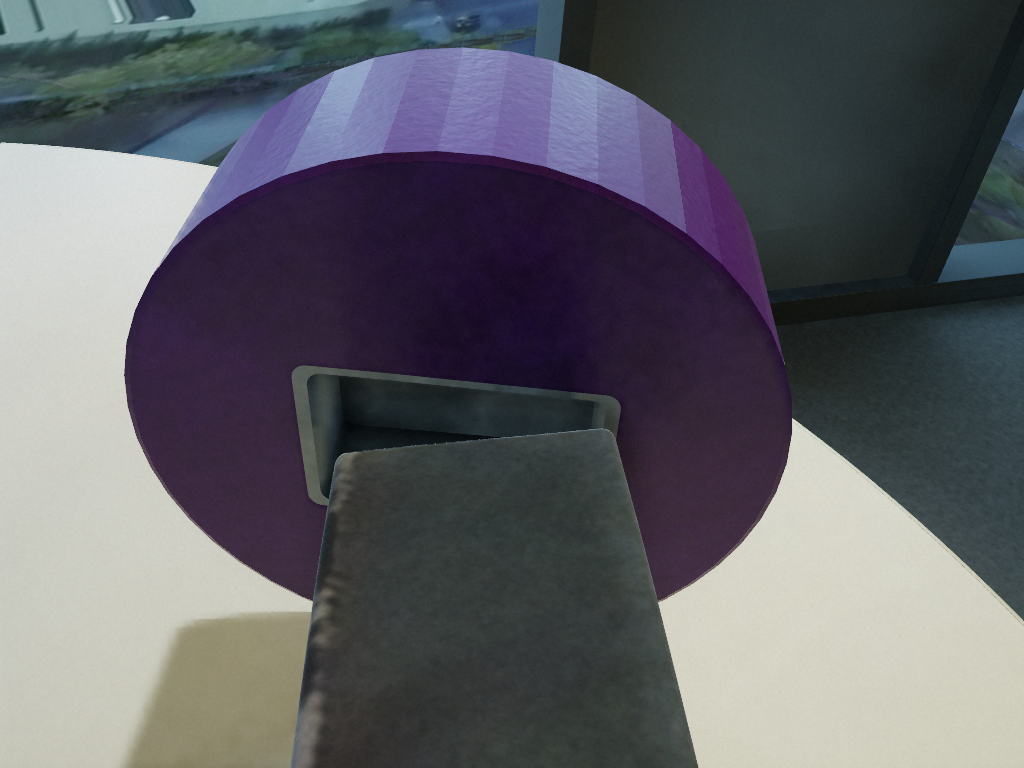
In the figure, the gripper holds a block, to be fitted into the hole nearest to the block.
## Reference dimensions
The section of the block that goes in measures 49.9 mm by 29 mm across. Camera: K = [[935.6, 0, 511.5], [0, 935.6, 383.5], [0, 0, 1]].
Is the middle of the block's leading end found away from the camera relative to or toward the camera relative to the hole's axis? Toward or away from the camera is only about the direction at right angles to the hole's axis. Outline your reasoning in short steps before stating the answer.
Leading end at [482, 492], hole at [455, 452]
Gap along the axis ≈ 12.0 mm
Pushed straight in, it lands at [487, 446]
Its miss has a component of 10.3 px toward the camera
Scale that way ≈ 3.61 px/mm
Offset = 10.3 / 3.61 = 2.9 mm
Final answer: Toward
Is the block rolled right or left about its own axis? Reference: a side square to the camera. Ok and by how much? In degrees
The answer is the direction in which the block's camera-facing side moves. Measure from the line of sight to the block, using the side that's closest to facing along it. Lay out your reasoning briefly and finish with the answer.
Across its leading end, its midline runs from [351, 507] to [613, 477]
Square to the camera, that would run from [349, 499] to [613, 485]
So it's rolled about 5° left
Final answer: Left, 5°
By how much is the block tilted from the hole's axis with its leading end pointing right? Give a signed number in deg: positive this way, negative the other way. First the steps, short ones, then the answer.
Leading end at [482, 492]
50 mm back along its center line: [493, 731]
If it were straight, that would be at [452, 752]
The difference has a component of 37.4 px right
At about 7.05 px/mm, that's 37.4 / 7.05 = 5.3 mm
Its tail end leans asin(5.3 / 50) = 6° that way, so its leading end points left
Final answer: -6
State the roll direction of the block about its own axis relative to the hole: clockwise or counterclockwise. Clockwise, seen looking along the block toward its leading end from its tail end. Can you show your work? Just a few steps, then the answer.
Across its leading end, its midline runs from [351, 507] to [613, 477]
Matched to the hole, that would run from [348, 491] to [612, 493]
So it's rolled about 9° counterclockwise
Final answer: Counterclockwise
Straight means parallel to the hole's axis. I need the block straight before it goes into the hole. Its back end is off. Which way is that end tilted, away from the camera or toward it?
Toward the camera.
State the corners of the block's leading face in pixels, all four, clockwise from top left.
[335, 449], [610, 417], [616, 532], [365, 561]
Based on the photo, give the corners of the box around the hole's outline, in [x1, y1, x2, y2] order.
[305, 372, 609, 522]
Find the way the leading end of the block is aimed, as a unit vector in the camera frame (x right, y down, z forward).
[-0.06, -0.57, 0.82]
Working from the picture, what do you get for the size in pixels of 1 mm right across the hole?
5.1
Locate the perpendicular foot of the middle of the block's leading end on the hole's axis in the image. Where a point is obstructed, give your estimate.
[448, 498]
